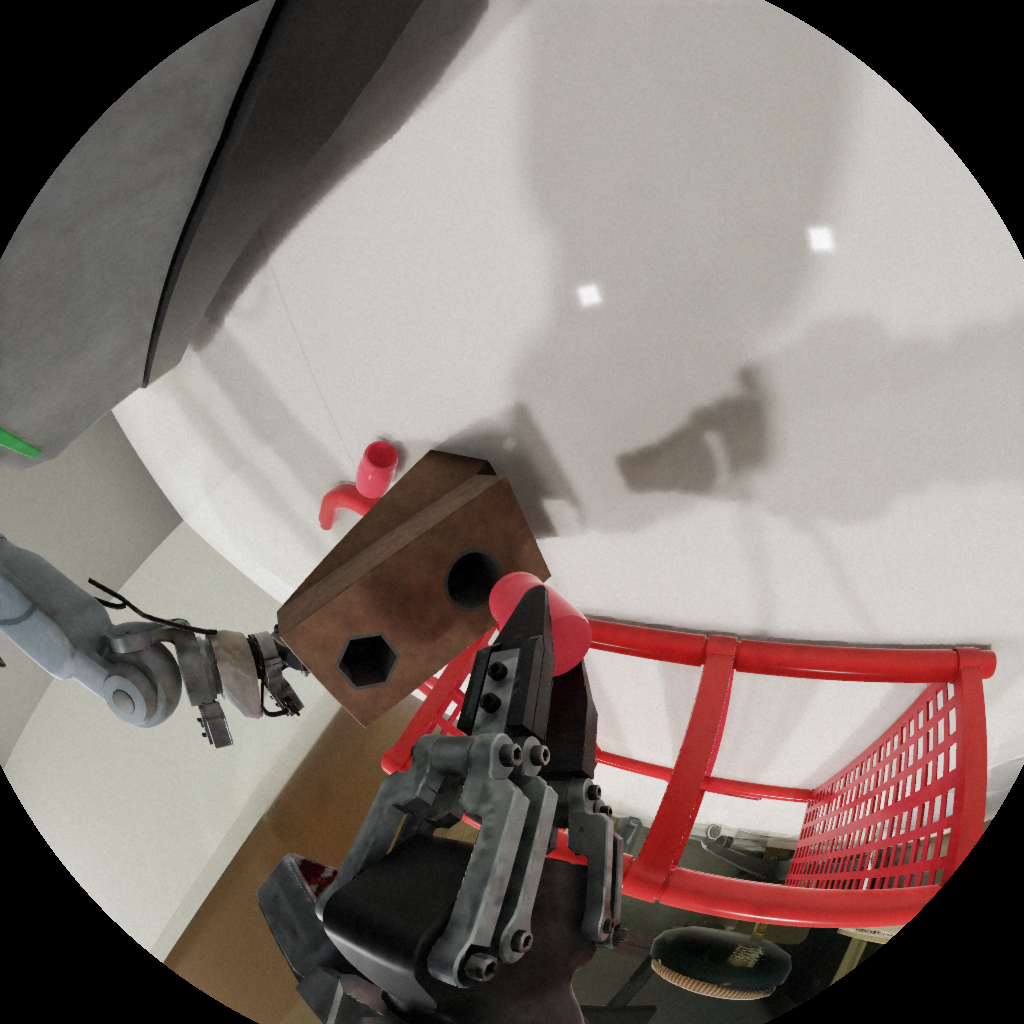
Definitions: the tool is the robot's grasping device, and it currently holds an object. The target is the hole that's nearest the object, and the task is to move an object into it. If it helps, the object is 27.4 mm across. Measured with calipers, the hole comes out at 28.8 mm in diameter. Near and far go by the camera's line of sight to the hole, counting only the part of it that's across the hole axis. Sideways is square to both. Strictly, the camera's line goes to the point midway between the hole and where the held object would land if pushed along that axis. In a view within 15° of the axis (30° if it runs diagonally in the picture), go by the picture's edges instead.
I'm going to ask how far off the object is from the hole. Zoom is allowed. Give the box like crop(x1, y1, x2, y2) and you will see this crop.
crop(370, 460, 620, 710)
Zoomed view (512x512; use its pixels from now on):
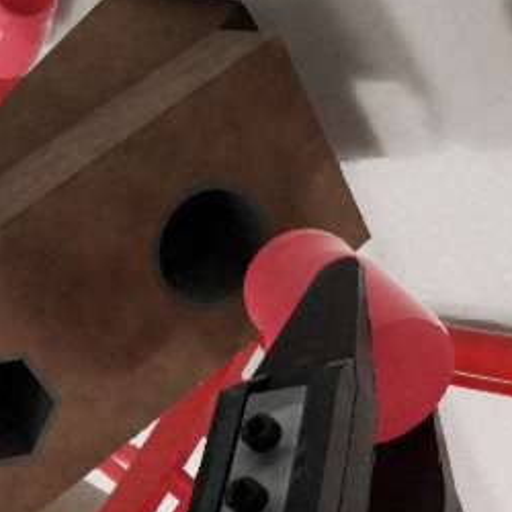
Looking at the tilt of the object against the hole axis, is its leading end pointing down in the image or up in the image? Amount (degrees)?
14° up
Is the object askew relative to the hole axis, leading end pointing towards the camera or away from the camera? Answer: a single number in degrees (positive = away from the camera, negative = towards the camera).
+5
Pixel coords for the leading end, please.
(296, 279)
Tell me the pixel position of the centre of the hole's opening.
(212, 247)
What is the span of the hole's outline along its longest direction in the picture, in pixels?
118
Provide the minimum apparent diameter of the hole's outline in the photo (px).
99
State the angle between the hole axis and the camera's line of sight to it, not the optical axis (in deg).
33
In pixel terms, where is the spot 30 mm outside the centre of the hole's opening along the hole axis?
(281, 281)
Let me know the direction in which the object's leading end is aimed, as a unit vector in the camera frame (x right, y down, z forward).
[-0.38, -0.26, 0.88]
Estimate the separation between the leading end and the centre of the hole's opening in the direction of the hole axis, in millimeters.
34.2
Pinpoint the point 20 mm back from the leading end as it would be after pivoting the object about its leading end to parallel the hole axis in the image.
(357, 308)
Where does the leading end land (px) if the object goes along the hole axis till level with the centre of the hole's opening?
(216, 240)
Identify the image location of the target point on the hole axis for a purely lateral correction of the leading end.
(292, 287)
